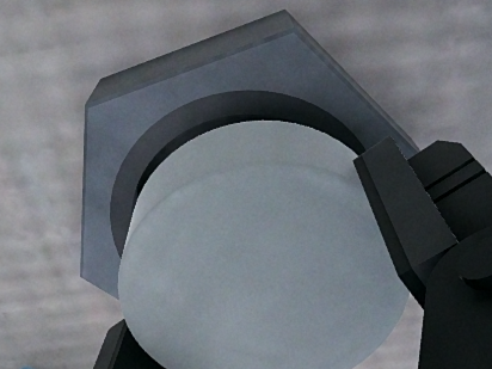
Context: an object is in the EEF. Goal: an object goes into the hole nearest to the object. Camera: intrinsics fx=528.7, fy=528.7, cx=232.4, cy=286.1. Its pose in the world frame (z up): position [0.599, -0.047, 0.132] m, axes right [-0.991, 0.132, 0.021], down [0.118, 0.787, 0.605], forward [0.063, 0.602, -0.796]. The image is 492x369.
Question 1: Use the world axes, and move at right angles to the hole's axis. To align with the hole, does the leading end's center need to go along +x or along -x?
+x
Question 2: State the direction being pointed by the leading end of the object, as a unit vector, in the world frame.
[0.00, -0.01, -1.00]
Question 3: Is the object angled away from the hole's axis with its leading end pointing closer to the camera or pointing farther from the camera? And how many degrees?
0.8 degrees closer
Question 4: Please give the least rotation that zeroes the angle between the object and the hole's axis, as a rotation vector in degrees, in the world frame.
[1, 0, 0]
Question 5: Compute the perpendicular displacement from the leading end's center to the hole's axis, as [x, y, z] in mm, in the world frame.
[2.6, 6.9, 0.0]
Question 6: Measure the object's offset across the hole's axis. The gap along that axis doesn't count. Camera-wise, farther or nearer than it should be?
Nearer
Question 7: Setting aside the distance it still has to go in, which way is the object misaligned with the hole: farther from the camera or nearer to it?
Nearer
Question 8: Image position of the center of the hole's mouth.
(246, 227)
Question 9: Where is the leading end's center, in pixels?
(258, 243)
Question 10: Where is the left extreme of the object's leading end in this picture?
(133, 255)
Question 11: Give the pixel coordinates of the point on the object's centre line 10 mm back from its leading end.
(262, 273)
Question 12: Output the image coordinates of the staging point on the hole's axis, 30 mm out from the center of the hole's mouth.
(252, 309)
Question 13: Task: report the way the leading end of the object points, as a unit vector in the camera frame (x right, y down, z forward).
[-0.02, -0.62, 0.79]
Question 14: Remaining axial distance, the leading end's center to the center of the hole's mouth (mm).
18.1 mm
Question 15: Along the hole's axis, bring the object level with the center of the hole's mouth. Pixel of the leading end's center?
(254, 199)
